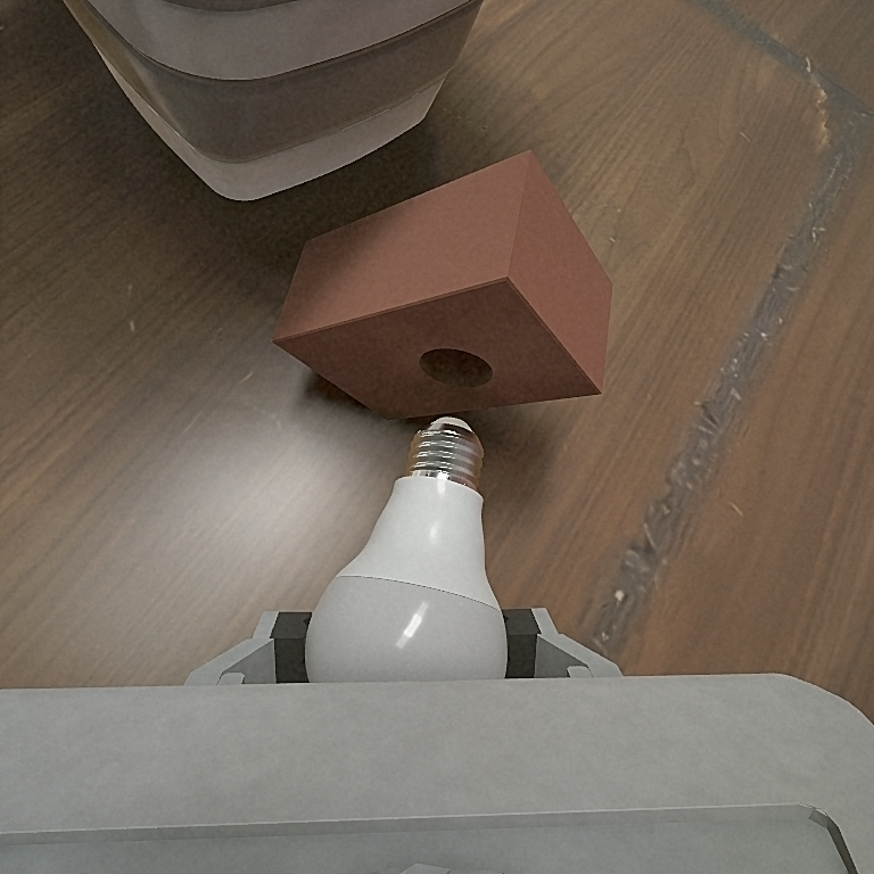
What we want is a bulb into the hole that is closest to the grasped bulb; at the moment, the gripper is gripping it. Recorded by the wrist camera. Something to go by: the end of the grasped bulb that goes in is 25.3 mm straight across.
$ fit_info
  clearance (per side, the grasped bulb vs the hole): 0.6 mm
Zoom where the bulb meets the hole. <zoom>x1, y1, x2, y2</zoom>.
<zoom>220, 210, 700, 690</zoom>
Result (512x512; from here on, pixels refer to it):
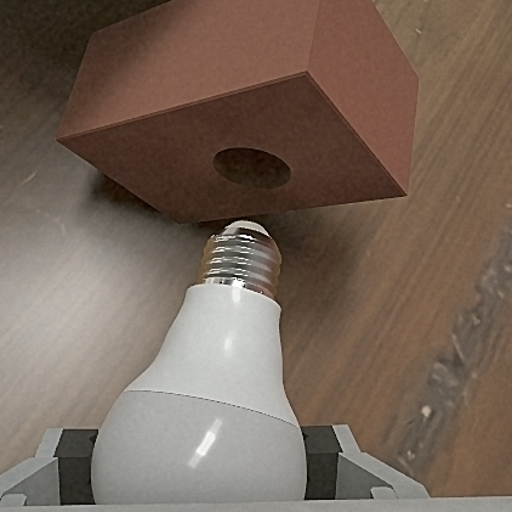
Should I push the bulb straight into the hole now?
Not yet. Shift the bulb 3 mm left and 5 mm to the near side. Then guide it straight in.
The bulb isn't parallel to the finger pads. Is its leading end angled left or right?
right
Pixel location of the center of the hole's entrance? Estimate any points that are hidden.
(251, 169)
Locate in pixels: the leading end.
(249, 223)
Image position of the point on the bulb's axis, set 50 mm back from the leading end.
(219, 372)
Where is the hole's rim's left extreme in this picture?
(212, 161)
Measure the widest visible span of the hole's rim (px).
80 px
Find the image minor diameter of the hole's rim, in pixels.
39 px
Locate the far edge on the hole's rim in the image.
(248, 187)
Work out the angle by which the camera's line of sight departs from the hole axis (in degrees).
61 degrees
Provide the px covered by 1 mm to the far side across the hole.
1.5
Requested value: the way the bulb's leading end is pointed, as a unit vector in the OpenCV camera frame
[0.19, -0.90, 0.40]
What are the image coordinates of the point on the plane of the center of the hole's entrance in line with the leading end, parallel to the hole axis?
(258, 178)
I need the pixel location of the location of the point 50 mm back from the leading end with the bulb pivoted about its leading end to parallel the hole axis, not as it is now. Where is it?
(219, 373)
